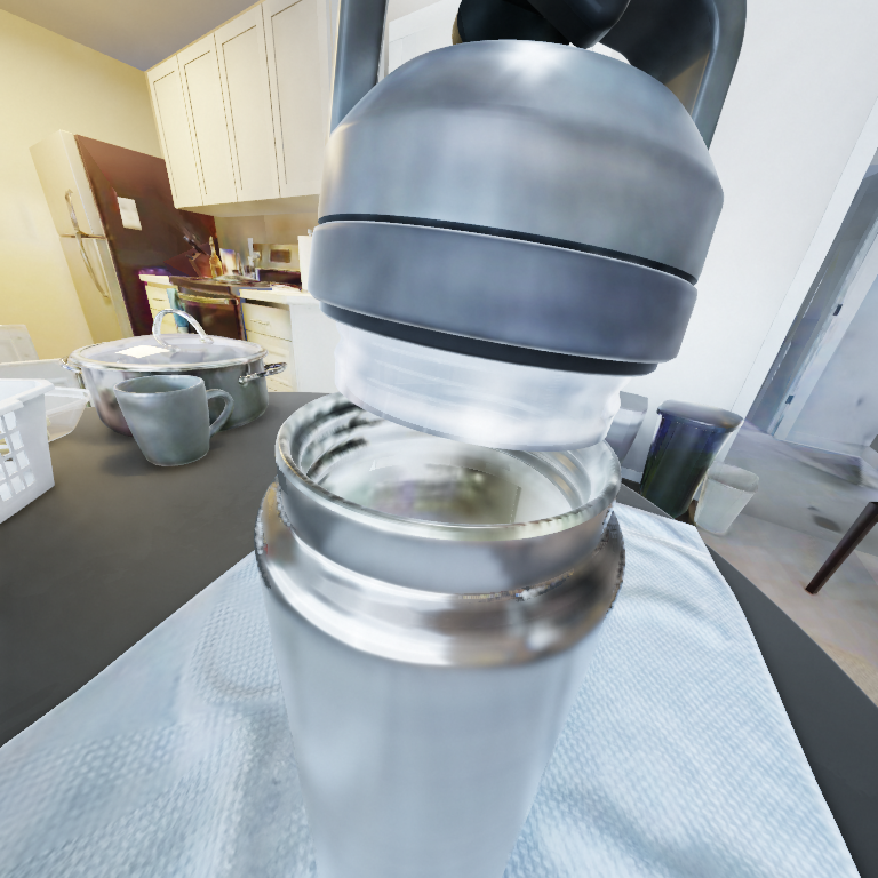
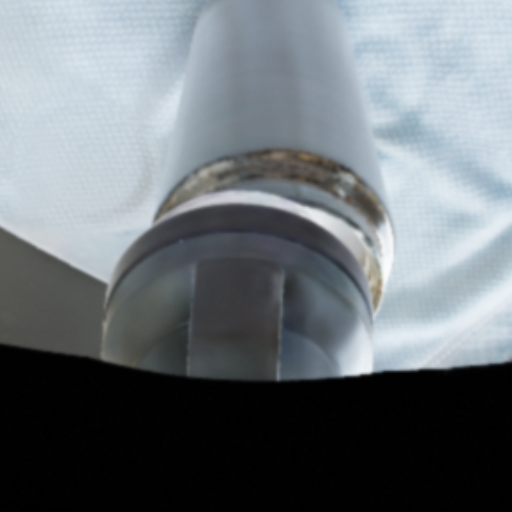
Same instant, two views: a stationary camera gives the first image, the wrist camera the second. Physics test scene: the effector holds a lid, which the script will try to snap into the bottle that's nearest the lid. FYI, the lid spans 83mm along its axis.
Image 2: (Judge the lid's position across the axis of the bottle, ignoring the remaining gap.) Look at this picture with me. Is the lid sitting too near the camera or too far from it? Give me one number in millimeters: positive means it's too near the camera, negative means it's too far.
+7.9 mm

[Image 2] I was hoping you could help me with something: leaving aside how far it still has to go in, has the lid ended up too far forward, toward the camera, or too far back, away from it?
forward

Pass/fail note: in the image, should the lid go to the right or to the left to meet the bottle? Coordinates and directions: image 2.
To the right

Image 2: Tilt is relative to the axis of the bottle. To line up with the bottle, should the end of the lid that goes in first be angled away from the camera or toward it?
toward
